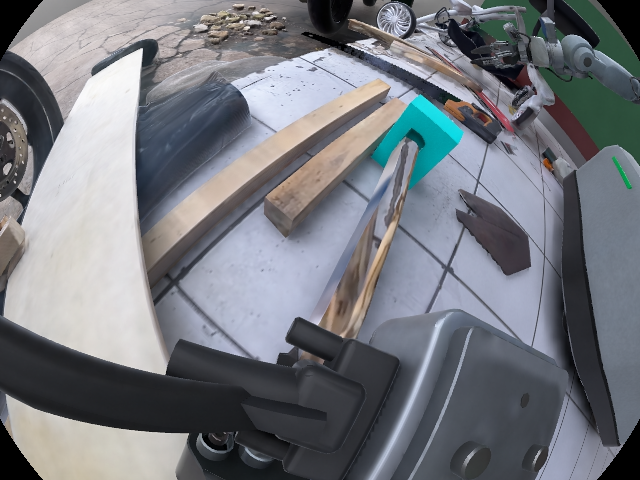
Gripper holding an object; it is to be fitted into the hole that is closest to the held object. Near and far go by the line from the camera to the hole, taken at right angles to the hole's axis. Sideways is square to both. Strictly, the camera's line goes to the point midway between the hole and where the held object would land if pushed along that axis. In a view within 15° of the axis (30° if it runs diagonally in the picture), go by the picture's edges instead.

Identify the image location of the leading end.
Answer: [405, 149]

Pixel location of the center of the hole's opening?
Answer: [411, 144]

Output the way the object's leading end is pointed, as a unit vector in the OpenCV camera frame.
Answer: [0.42, -0.83, 0.35]

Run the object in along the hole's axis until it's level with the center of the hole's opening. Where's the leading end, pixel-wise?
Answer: [410, 144]

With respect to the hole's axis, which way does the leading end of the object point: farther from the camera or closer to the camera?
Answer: Closer

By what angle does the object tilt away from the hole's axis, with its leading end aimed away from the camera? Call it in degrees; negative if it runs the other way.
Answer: -7

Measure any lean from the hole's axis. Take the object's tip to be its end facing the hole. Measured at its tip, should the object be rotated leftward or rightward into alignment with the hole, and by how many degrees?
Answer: Rightward, 14°

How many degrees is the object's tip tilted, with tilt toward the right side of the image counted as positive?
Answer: -14°
